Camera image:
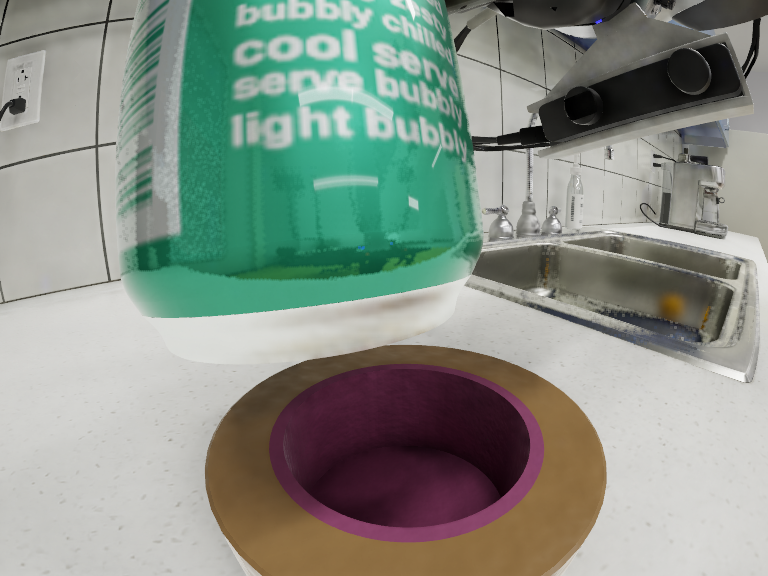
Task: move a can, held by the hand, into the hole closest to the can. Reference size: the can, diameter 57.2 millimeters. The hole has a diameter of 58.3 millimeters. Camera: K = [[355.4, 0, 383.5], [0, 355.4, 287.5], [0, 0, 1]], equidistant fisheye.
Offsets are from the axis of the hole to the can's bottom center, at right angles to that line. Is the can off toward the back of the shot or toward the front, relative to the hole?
Toward the front
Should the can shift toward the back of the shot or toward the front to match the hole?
Toward the back
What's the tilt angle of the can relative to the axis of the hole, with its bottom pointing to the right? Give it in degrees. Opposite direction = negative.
+4
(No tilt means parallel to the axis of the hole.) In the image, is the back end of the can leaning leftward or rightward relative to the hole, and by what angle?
Leftward, 4°
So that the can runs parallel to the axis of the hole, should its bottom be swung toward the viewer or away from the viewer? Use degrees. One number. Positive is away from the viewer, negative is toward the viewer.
+11
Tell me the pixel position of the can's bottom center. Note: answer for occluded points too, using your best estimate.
[310, 322]
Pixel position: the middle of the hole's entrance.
[407, 428]
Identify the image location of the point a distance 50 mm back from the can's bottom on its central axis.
[289, 46]
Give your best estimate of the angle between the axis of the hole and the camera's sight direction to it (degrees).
51°
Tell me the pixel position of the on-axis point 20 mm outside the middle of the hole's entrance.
[408, 354]
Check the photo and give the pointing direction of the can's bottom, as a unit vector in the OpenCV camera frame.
[0.10, 0.99, 0.10]
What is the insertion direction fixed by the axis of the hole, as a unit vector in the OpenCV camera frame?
[0.01, 0.96, 0.28]
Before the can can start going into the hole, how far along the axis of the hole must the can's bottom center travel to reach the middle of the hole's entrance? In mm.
33 mm
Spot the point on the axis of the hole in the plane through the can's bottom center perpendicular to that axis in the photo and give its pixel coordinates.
[409, 296]
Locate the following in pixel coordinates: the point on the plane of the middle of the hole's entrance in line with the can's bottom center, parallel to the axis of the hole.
[327, 467]
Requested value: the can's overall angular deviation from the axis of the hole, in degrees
12°
